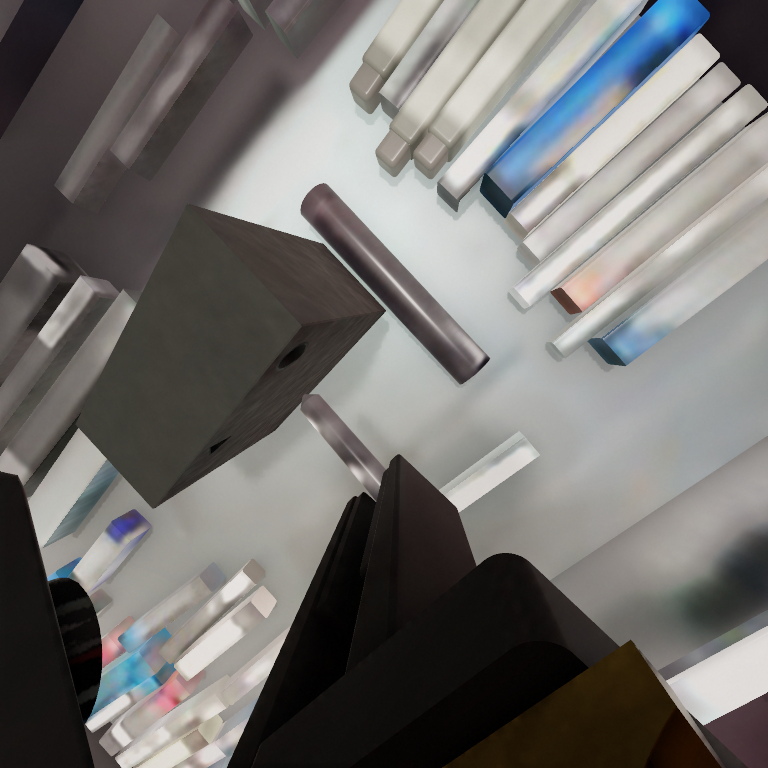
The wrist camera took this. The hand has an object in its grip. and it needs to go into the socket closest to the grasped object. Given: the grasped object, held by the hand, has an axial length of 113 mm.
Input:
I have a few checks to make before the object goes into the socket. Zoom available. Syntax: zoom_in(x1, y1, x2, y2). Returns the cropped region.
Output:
zoom_in(230, 290, 410, 470)
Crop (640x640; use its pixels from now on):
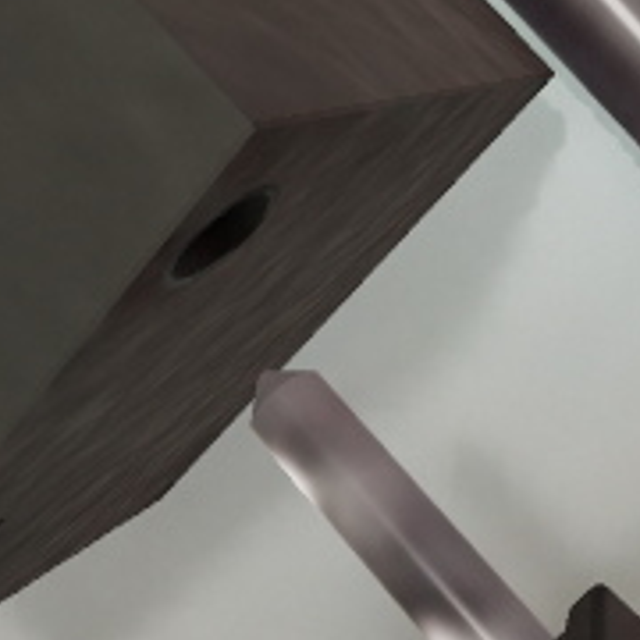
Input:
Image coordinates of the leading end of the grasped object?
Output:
(262, 374)
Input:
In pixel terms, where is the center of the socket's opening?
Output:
(221, 236)
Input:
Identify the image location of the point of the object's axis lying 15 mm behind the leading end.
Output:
(366, 494)
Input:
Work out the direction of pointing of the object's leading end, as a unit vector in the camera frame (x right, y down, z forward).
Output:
[-0.67, -0.70, 0.24]
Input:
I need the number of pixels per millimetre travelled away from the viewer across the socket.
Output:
2.9
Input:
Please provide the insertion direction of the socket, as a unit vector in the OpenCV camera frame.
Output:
[-0.68, -0.73, 0.02]
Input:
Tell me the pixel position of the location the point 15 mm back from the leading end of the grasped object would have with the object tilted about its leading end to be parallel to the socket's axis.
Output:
(374, 494)
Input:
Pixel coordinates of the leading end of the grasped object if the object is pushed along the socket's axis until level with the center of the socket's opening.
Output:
(176, 282)
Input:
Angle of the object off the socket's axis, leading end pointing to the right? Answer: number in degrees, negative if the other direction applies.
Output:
1.6
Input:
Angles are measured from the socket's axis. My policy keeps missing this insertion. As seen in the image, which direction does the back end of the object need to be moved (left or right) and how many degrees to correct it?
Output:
Right, 1.6 degrees
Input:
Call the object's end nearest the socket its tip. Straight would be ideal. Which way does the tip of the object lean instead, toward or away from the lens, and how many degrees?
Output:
Away from the lens, 13.0°
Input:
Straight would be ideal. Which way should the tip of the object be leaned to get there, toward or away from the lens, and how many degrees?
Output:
Toward the lens, 13.0°
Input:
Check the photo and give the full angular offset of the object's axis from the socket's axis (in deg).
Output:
13.1°
